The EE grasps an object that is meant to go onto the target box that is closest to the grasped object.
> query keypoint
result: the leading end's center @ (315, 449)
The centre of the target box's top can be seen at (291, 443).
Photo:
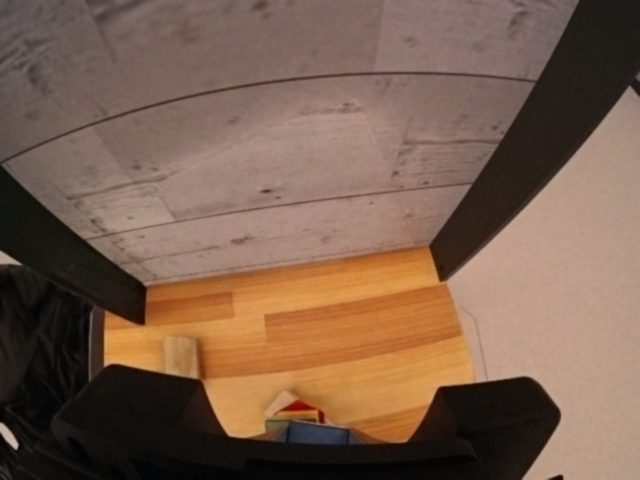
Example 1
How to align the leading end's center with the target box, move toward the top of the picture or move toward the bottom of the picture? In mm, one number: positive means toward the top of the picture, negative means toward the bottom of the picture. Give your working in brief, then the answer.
Leading end at (315, 449), target box at (291, 443)
Gap along the axis ≈ 7.1 mm
Pushed straight on, it lands at (315, 447)
Its miss has a component of 3.3 px toward the bottom of the picture
Scale that way ≈ 1.65 px/mm
Offset = 3.3 / 1.65 = 2.0 mm
So: 2.0
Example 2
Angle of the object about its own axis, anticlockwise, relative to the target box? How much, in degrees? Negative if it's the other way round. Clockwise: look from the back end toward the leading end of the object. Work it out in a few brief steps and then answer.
Across its leading end, its midline runs from (288, 445) to (341, 453)
Matched to the target box, that would run from (288, 450) to (342, 447)
So it's rolled about 12° clockwise
So: -12
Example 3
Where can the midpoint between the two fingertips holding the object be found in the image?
(315, 433)
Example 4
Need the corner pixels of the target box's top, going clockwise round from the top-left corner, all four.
(264, 420), (316, 418), (319, 465), (267, 466)
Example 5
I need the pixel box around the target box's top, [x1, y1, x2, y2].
[264, 418, 319, 466]
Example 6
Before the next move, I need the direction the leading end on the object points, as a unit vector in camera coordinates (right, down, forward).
[-0.01, 0.52, 0.86]
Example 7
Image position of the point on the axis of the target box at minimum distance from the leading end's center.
(290, 445)
